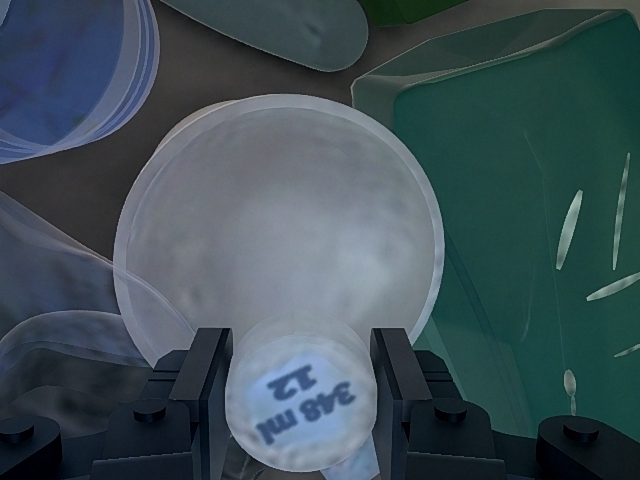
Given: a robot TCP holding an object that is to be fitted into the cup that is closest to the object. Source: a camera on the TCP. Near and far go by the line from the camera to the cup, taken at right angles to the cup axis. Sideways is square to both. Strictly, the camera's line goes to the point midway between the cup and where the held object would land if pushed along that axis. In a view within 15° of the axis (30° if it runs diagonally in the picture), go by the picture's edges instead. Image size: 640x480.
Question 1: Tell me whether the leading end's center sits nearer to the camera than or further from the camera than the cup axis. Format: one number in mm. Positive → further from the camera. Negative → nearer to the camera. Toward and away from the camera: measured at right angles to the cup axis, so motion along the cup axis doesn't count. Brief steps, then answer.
Leading end at (301, 375), cup at (287, 265)
Gap along the axis ≈ 13.5 mm
Pushed straight in, it lands at (289, 351)
Its miss has a component of 75.6 px further from the camera
Scale that way ≈ 4.09 px/mm
Offset = 75.6 / 4.09 = 18.5 mm
Final answer: 18.5
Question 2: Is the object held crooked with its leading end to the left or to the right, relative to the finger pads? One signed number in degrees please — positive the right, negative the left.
-1
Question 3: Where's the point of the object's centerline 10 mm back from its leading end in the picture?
(301, 398)
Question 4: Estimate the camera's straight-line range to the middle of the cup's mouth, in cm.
16.5 cm
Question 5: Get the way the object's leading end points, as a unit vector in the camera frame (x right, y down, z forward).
[-0.03, -0.27, 0.96]
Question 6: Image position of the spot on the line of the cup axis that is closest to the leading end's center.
(299, 283)
